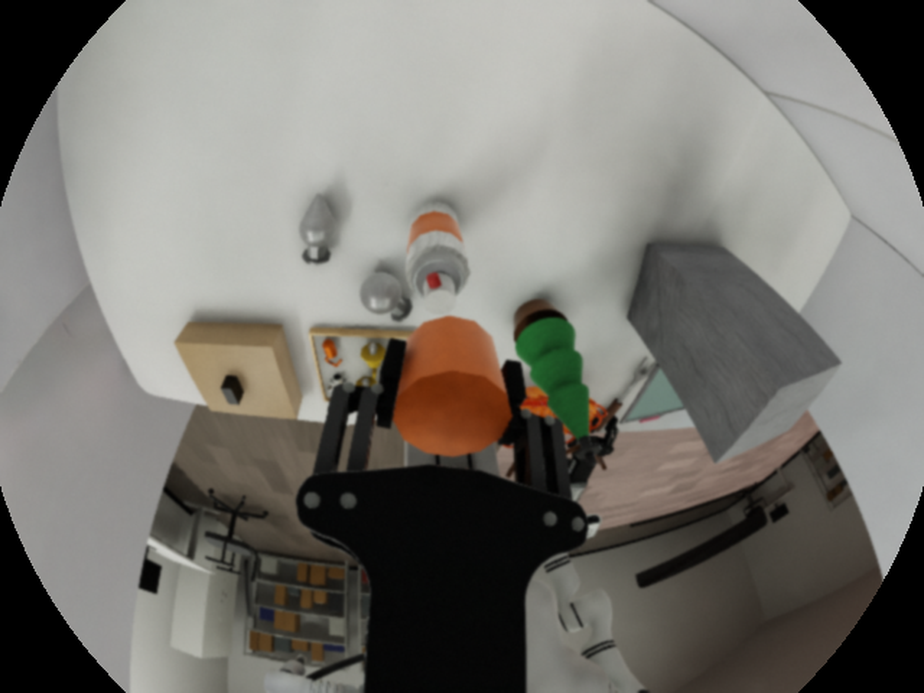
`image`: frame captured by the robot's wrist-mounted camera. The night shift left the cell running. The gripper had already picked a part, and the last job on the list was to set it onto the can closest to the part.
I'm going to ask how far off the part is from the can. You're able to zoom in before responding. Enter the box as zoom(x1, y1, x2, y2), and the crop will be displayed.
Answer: zoom(290, 220, 540, 470)
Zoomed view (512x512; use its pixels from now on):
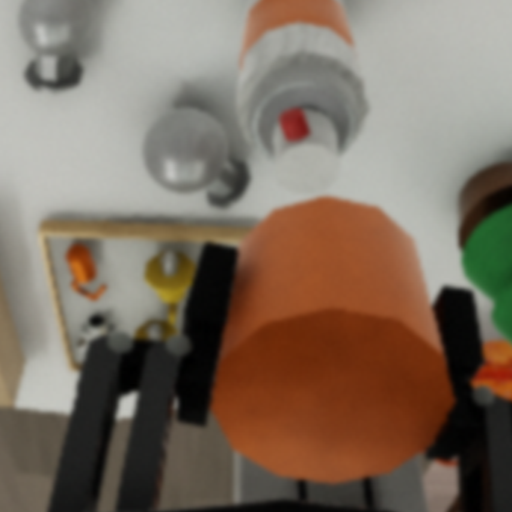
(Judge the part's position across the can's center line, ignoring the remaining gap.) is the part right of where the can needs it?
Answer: yes
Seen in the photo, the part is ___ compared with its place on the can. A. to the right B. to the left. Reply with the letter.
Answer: A
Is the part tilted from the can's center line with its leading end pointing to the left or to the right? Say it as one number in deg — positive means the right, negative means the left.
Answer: +2
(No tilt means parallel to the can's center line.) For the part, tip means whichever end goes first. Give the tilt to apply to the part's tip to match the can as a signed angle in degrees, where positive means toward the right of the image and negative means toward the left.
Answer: -2°
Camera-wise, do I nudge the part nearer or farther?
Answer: farther
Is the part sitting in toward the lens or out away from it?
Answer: in
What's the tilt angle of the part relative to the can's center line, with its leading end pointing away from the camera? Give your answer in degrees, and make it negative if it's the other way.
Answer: +11
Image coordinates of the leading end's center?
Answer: (327, 282)
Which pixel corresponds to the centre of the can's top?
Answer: (307, 170)
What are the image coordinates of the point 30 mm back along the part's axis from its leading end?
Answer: (331, 370)
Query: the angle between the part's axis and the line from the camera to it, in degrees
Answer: 34 degrees
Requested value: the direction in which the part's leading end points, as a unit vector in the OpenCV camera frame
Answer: [-0.05, -0.52, 0.85]
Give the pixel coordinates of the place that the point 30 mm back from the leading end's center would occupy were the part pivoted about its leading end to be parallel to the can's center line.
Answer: (338, 389)
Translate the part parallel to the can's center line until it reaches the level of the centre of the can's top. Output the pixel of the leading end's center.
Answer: (314, 158)
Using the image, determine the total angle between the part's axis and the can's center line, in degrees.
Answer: 11 degrees
